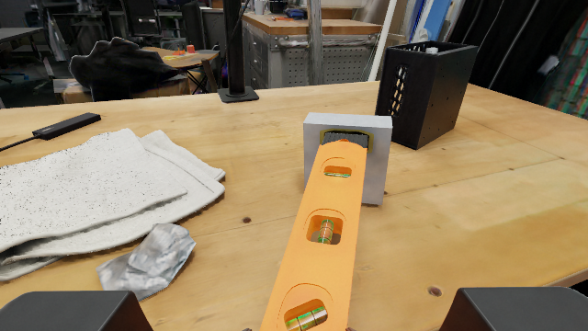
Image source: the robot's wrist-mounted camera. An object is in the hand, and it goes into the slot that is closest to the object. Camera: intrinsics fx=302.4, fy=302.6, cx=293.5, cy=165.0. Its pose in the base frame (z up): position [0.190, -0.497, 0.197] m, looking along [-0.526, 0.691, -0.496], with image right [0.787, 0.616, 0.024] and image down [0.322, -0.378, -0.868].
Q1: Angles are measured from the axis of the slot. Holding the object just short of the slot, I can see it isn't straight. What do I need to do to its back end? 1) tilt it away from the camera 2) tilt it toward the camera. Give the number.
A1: 2

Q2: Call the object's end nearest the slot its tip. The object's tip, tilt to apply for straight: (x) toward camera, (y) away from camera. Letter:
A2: y

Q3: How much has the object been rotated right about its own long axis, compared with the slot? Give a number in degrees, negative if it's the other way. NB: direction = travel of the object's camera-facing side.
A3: 0

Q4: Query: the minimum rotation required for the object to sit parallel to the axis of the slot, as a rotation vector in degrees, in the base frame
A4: [-9, -4, 1]

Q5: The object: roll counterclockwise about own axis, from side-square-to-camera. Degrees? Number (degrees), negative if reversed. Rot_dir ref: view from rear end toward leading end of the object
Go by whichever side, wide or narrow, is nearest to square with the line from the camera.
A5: 9

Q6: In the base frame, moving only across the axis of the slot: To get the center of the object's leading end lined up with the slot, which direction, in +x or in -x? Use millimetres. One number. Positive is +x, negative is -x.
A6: -0.3

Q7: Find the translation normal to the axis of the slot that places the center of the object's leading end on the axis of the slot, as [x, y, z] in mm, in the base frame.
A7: [-0.3, -0.1, -6.0]

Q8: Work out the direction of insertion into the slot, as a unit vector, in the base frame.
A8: [-0.41, 0.91, 0.00]

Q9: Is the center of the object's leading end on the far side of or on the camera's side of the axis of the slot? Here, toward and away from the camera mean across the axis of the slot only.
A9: Camera's side

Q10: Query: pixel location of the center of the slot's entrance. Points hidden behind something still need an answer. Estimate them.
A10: (345, 141)

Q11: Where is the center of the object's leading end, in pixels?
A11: (346, 137)

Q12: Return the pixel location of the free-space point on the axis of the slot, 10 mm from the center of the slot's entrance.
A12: (344, 145)

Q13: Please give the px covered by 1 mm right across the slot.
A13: 1.0

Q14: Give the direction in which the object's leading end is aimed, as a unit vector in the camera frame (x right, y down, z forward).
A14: [0.25, -0.62, 0.75]

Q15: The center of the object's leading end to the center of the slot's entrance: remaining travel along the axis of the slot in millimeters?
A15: 3.9 mm

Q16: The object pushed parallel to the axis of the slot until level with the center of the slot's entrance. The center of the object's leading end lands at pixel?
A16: (346, 135)

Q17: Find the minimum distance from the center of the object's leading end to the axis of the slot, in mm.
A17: 6.0 mm
